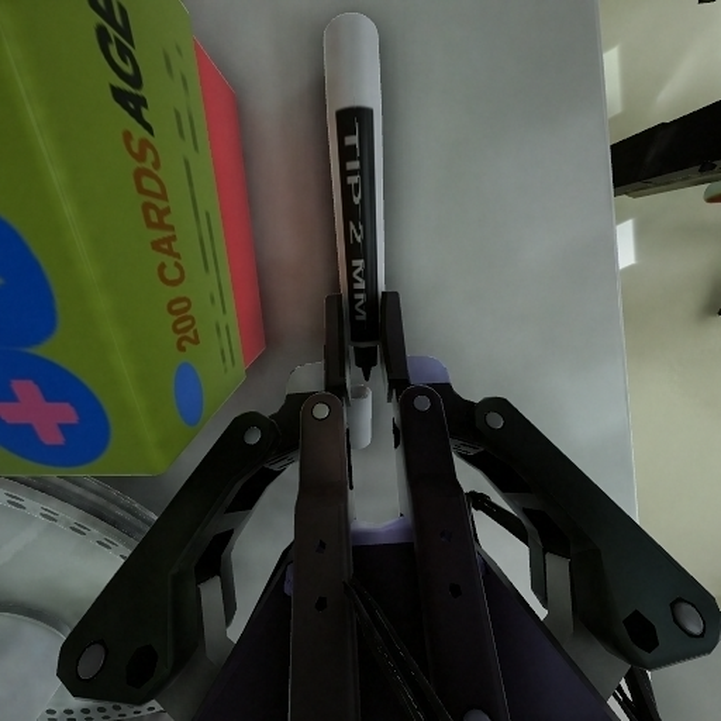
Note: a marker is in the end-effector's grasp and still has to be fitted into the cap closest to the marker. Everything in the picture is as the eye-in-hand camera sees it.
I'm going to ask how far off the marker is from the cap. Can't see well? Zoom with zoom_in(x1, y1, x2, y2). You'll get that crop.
zoom_in(300, 300, 450, 450)
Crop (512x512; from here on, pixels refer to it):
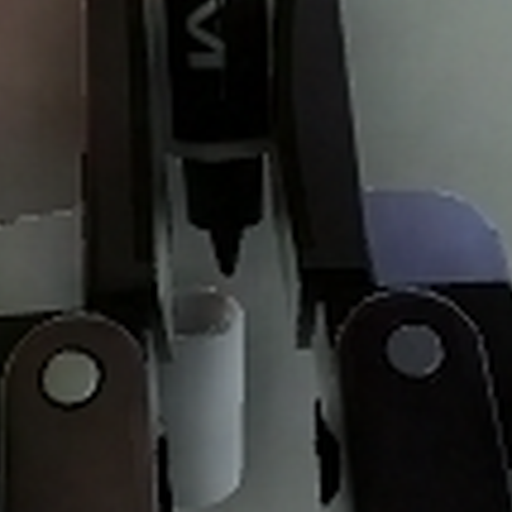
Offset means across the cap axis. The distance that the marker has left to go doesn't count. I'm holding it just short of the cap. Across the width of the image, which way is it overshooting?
To the right.
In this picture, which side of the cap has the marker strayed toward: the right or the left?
It has strayed toward the right.
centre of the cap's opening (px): (181, 311)
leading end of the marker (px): (227, 272)
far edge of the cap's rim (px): (181, 290)
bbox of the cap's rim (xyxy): [136, 290, 225, 333]
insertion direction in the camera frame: [0.04, 0.93, 0.37]
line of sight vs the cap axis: 61.3 degrees
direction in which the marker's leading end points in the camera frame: [0.05, 0.93, 0.37]
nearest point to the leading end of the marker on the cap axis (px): (178, 267)
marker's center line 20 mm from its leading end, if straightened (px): (223, 125)
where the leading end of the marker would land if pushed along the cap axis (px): (229, 316)
